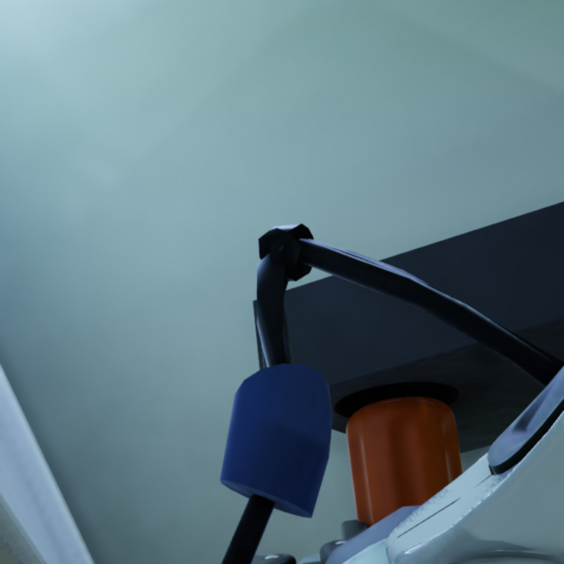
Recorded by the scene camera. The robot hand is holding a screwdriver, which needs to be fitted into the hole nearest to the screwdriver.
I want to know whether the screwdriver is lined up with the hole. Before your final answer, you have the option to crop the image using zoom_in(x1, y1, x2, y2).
zoom_in(280, 310, 530, 560)
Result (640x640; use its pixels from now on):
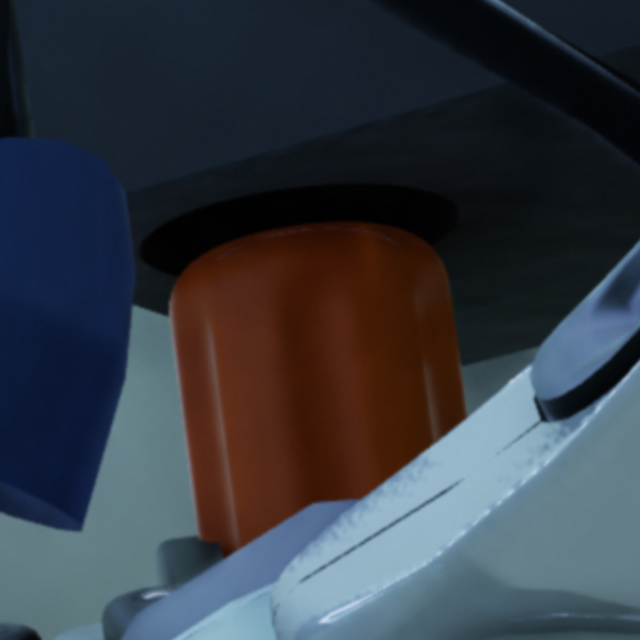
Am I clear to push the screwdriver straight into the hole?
Yes. It's lined up and straight, so push it straight in.
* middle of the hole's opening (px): (299, 234)
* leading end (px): (302, 254)
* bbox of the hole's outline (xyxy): [139, 183, 460, 282]
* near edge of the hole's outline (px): (293, 187)
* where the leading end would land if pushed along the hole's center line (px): (300, 235)
